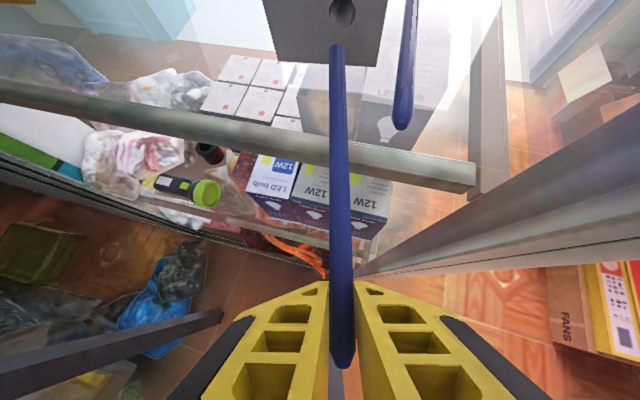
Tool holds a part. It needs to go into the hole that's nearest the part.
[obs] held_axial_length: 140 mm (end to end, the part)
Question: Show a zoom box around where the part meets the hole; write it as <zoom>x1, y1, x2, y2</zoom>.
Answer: <zoom>310, 0, 440, 130</zoom>
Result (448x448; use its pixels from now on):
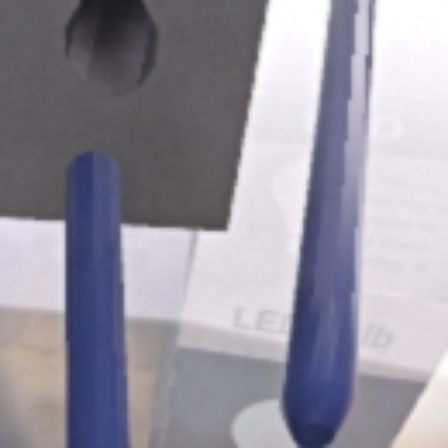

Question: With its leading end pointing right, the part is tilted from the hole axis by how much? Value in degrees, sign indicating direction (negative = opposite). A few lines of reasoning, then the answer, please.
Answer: Leading end at (92,174)
30 mm back along its center line: (96,364)
If it were straight, that would be at (55,331)
The difference has a component of 47.9 px right
At about 7.48 px/mm, that's 47.9 / 7.48 = 6.4 mm
Its tail end leans asin(6.4 / 30) = 12° that way, so its leading end points left
Answer: -12

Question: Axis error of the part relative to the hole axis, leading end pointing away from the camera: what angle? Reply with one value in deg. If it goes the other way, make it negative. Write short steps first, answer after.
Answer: Leading end at (92,174)
30 mm back along its center line: (96,364)
If it were straight, that would be at (55,331)
The difference has a component of 26.6 px farther from the camera
At about 5.81 px/mm, that's 26.6 / 5.81 = 4.6 mm
Its tail end leans asin(4.6 / 30) = 9° that way, so its leading end points closer to the camera
Answer: -9

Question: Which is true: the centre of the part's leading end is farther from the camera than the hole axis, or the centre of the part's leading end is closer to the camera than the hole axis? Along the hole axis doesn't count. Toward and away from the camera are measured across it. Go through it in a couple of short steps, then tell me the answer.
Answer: Leading end at (92,174), hole at (110,46)
Gap along the axis ≈ 20.0 mm
Pushed straight in, it lands at (113,86)
Its miss has a component of 37.3 px farther from the camera
Scale that way ≈ 7.54 px/mm
Offset = 37.3 / 7.54 = 4.9 mm
Answer: farther

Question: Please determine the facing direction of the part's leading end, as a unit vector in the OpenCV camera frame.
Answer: [0.00, -0.99, 0.17]

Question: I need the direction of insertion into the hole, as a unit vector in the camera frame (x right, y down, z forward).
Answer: [0.19, -0.92, 0.34]
